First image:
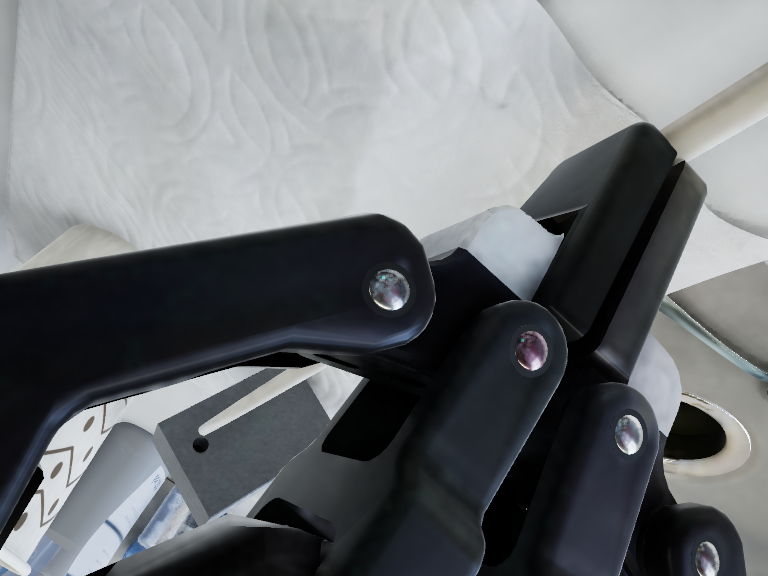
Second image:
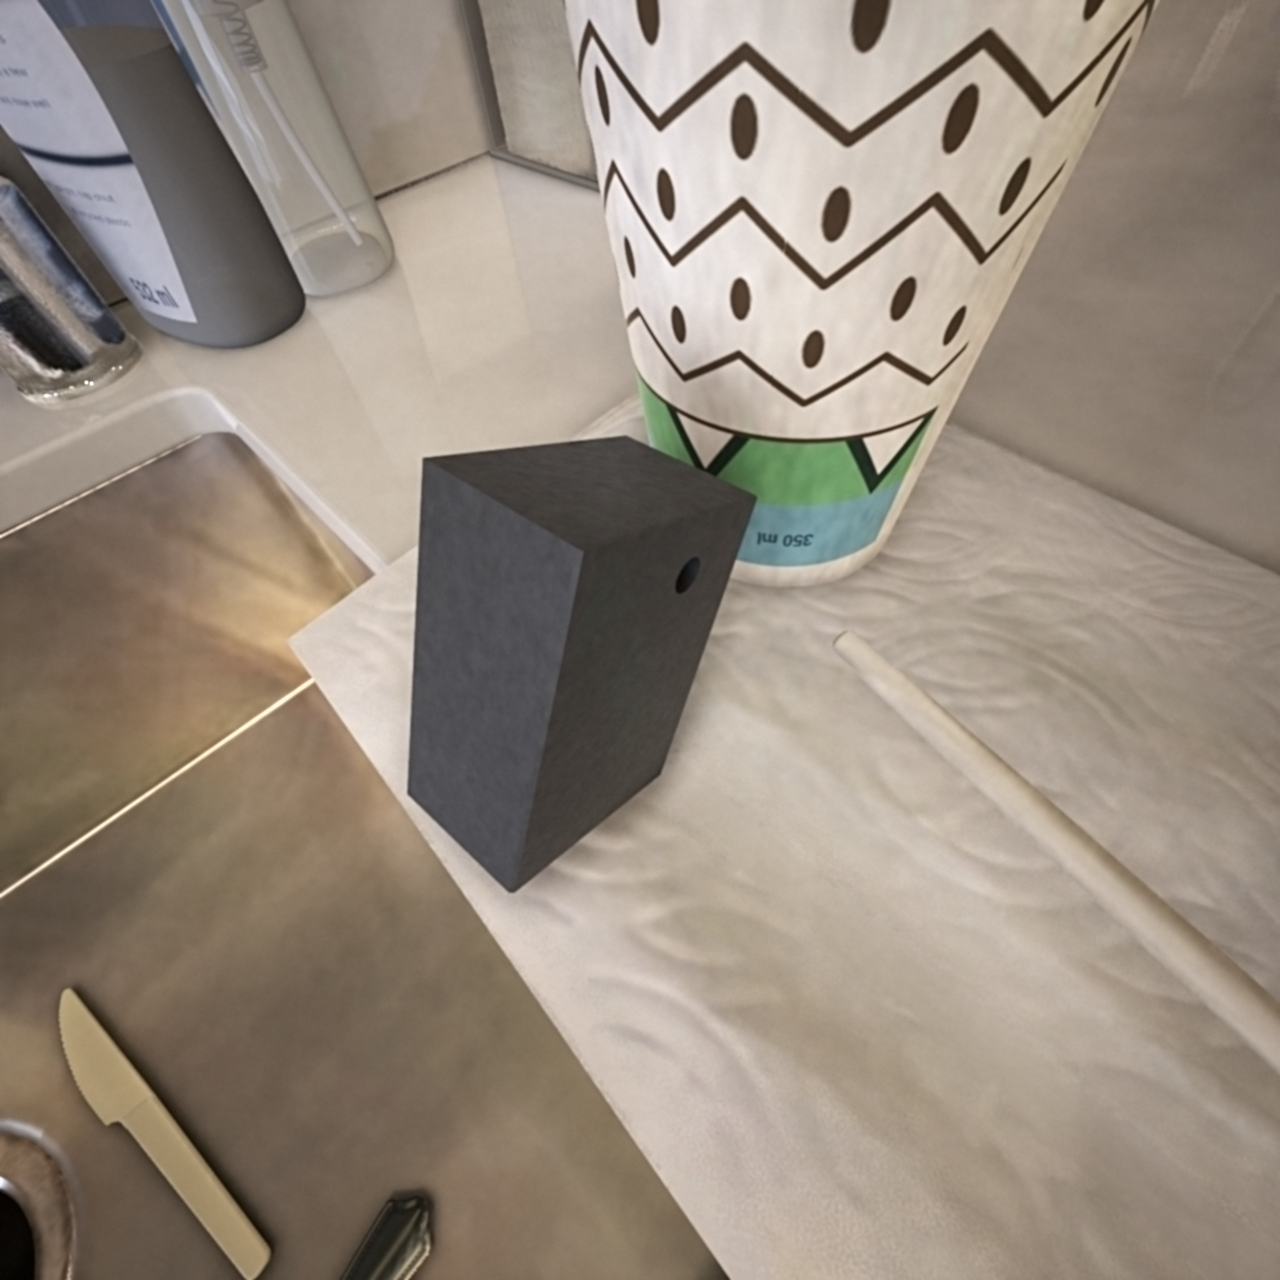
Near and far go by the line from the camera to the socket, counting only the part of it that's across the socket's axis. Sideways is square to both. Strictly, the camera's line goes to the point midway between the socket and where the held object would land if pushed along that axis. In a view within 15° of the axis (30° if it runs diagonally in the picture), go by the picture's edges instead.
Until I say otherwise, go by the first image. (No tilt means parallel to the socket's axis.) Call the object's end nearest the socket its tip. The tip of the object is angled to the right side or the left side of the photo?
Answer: It is angled to the left side.
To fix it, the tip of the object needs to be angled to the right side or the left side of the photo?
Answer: It needs to be angled to the right side.
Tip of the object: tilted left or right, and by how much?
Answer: Left by 13°
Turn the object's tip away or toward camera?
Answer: away
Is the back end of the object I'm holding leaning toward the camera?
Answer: No.
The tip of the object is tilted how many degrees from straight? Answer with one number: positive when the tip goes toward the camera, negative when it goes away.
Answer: +6°
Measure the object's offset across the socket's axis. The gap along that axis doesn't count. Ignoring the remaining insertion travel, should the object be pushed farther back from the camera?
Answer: Yes.
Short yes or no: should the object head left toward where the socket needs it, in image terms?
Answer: No
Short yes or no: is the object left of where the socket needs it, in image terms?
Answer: Yes
